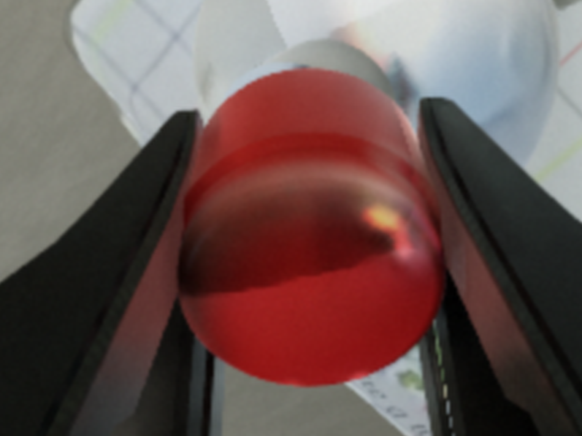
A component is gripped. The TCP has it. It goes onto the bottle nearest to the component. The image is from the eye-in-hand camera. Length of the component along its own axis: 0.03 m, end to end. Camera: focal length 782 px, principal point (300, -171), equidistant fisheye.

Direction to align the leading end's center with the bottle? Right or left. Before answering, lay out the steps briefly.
Leading end at (308, 166), bottle at (290, 138)
Gap along the axis ≈ 8.8 mm
Pushed straight on, it lands at (330, 144)
Its miss has a component of 40.2 px right
Scale that way ≈ 6.91 px/mm
Offset = 40.2 / 6.91 = 5.8 mm
Answer: Left
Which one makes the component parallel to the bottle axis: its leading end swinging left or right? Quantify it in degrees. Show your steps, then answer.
Leading end at (308, 166)
30 mm back along its center line: (313, 300)
If it were straight, that would be at (200, 270)
The difference has a component of 106.2 px right
At about 10.21 px/mm, that's 106.2 / 10.21 = 10.4 mm
Its tail end leans asin(10.4 / 30) = 20° that way, so its leading end points left
Answer: Right, 20°
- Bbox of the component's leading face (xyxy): [198, 64, 418, 256]
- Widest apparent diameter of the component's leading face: 220 px
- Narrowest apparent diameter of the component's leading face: 192 px
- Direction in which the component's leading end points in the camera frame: [0.00, -0.02, 1.00]
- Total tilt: 21°
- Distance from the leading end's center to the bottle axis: 5.8 mm
